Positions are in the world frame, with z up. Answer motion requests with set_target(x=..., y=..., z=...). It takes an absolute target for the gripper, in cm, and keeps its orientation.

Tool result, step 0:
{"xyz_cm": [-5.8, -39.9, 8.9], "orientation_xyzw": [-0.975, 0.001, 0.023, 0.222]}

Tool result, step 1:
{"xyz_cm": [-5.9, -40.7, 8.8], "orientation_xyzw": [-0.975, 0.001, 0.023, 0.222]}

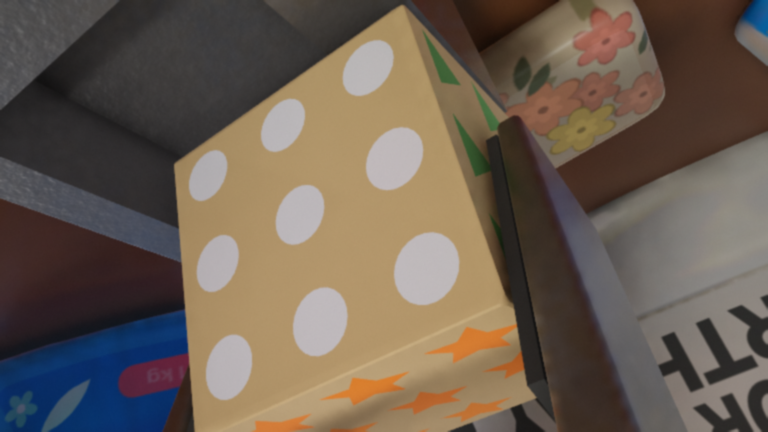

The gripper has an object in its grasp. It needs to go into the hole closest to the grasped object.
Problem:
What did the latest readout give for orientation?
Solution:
[-0.975, 0.001, 0.023, 0.222]
